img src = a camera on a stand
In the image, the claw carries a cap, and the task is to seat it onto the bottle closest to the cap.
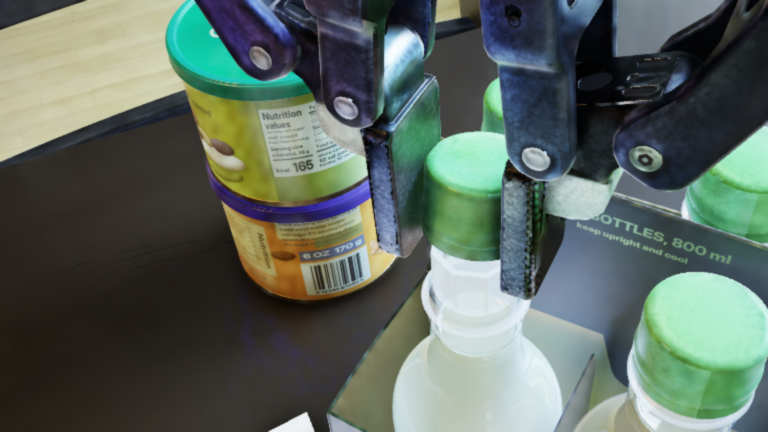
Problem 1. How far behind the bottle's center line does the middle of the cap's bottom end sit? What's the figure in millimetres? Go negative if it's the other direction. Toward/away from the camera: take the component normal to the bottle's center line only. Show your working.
Lower end at (477, 224), bottle at (475, 243)
Gap along the axis ≈ 3.1 mm
Pushed straight on, it lands at (477, 233)
Its miss has a component of 10.2 px away from the viewer
Scale that way ≈ 3.25 px/mm
Offset = 10.2 / 3.25 = 3.1 mm
Answer: 3.1
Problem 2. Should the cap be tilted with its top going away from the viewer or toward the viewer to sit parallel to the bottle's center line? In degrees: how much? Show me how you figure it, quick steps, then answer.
Lower end at (477, 224)
10 mm back along its center line: (480, 188)
If it were straight, that would be at (477, 193)
The difference has a component of 4.4 px away from the viewer
At about 3.21 px/mm, that's 4.4 / 3.21 = 1.4 mm
Its top leans asin(1.4 / 10) = 8° that way, so its lower end points toward the viewer
Answer: 8° toward
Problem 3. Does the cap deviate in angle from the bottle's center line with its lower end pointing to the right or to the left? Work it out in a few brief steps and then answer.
Lower end at (477, 224)
10 mm back along its center line: (480, 188)
If it were straight, that would be at (477, 193)
The difference has a component of 2.7 px to the right
At about 4.6 px/mm, that's 2.7 / 4.6 = 0.6 mm
Its top leans asin(0.6 / 10) = 3° that way, so its lower end points to the left
Answer: Left
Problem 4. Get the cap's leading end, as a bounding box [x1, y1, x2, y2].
[421, 190, 535, 262]
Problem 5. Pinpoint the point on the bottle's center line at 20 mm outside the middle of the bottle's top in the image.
(474, 180)
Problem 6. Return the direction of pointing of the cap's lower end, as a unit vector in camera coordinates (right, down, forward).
[0.02, 0.78, 0.62]
